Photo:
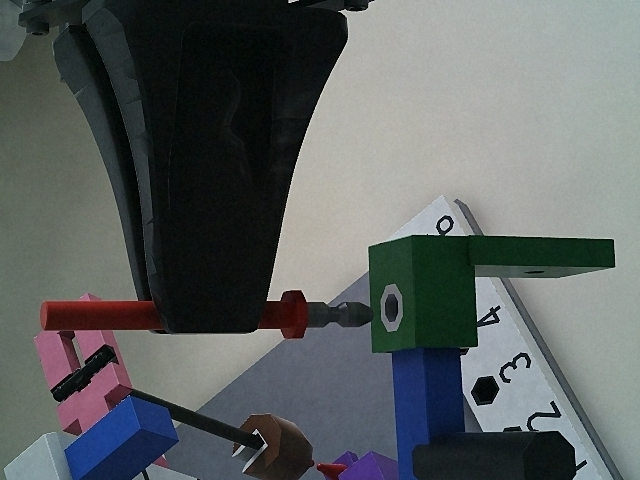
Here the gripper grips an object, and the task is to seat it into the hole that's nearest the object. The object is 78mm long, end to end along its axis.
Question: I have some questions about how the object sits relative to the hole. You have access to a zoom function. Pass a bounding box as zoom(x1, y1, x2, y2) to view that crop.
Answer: zoom(250, 250, 420, 420)
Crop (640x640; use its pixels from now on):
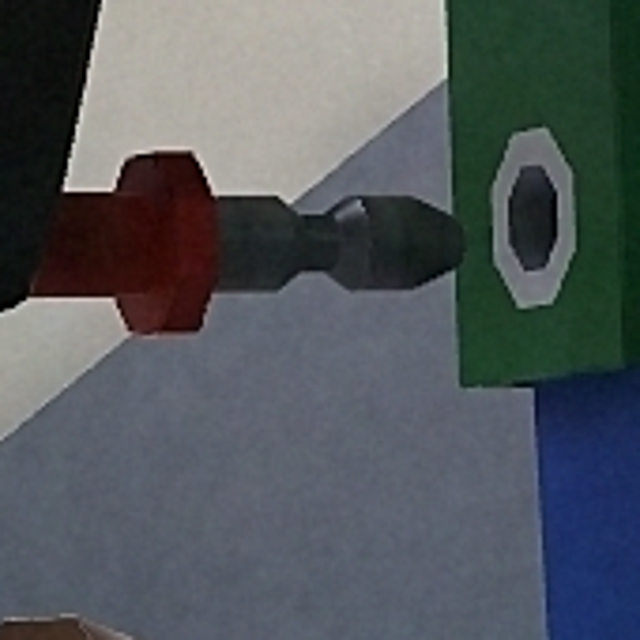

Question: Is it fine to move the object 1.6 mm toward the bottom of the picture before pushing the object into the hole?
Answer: No. That move goes the wrong way. Move the object 1.6 mm toward the top of the picture. Then guide it straight in.

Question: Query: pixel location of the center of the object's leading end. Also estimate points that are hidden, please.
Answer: (458, 242)

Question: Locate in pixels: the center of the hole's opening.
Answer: (534, 217)

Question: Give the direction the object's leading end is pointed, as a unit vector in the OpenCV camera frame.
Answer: [0.91, 0.02, 0.41]

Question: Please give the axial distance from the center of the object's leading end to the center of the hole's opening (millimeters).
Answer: 5.2 mm

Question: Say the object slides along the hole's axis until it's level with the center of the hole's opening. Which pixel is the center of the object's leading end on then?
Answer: (533, 243)
